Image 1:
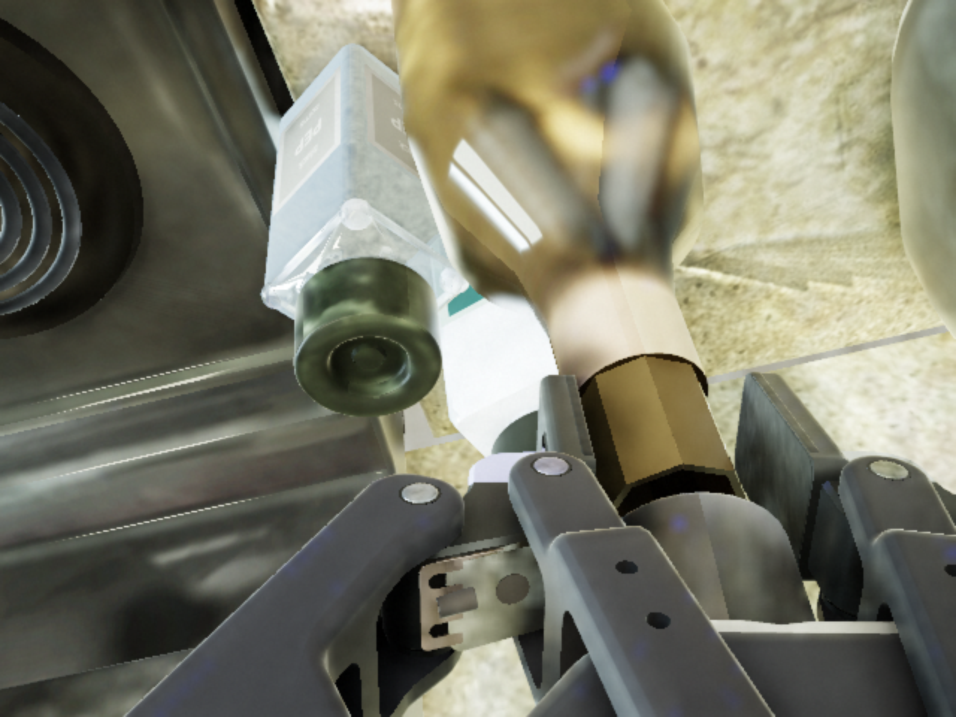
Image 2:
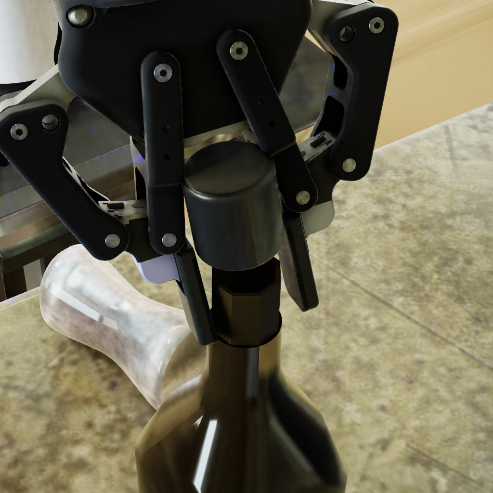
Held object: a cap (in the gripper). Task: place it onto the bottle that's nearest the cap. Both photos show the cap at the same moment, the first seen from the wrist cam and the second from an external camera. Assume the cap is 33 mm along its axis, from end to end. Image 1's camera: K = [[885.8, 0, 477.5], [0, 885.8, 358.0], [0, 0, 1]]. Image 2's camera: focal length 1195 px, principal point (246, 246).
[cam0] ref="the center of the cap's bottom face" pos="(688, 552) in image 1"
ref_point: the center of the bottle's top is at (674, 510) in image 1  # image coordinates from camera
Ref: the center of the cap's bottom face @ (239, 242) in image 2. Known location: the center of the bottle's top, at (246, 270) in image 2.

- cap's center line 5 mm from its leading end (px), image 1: (694, 577)
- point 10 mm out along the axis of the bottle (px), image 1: (691, 559)
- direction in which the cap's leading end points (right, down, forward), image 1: [0.01, -0.63, 0.77]
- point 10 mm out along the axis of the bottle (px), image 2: (247, 250)
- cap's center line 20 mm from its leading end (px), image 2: (232, 197)
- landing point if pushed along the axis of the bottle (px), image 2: (239, 264)
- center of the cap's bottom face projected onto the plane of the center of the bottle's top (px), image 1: (670, 498)
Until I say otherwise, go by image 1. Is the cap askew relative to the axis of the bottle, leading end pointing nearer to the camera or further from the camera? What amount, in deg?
7° further
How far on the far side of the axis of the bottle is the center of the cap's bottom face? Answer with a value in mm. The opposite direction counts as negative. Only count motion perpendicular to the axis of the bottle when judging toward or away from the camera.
-3.9
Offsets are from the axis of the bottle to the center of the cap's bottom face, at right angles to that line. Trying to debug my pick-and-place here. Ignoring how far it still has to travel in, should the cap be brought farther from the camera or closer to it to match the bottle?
Farther
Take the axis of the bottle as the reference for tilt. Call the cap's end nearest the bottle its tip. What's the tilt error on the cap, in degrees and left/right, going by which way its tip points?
5° right
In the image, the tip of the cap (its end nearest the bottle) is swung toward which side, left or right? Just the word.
right
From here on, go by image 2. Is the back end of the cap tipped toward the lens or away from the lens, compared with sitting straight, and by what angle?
Away from the lens, 2°
